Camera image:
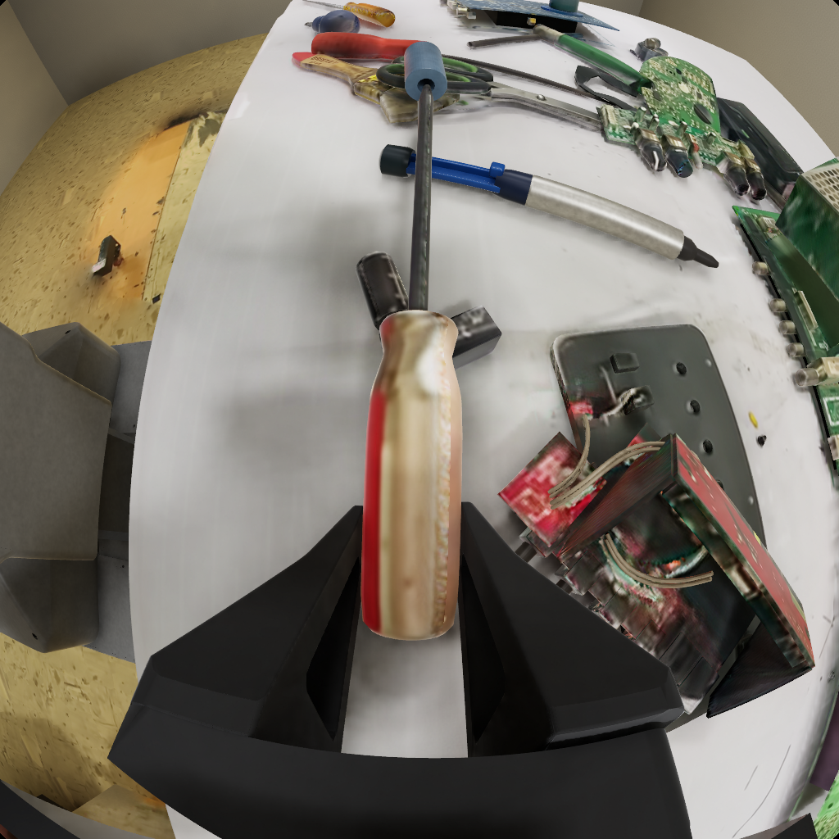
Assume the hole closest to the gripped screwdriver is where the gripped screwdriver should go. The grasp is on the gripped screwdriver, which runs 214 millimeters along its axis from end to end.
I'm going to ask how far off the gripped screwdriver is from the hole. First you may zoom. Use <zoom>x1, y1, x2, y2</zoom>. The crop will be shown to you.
<zoom>380, 50, 480, 150</zoom>
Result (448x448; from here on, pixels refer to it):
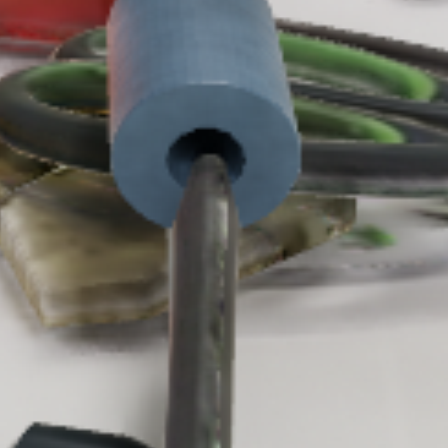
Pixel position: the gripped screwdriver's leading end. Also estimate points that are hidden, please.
(209, 165)
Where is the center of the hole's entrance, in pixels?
(206, 160)
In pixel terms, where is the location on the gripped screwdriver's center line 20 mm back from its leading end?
(204, 266)
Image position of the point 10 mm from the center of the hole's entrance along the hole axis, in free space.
(210, 200)
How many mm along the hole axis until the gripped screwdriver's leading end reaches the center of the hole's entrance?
2.3 mm
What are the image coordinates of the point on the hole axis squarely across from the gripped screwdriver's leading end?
(207, 168)
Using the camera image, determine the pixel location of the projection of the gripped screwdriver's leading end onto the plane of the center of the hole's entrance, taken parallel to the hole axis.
(208, 156)
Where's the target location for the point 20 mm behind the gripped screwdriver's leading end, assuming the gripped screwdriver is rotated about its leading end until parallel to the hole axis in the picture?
(218, 250)
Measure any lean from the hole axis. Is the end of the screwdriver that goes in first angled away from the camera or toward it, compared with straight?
toward
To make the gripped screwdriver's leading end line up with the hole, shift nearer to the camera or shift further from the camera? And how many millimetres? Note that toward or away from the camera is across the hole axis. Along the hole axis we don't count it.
0.4 mm further
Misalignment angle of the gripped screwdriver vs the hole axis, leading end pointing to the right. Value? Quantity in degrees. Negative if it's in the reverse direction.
4
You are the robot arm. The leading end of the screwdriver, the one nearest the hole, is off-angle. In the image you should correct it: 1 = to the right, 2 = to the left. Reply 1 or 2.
2
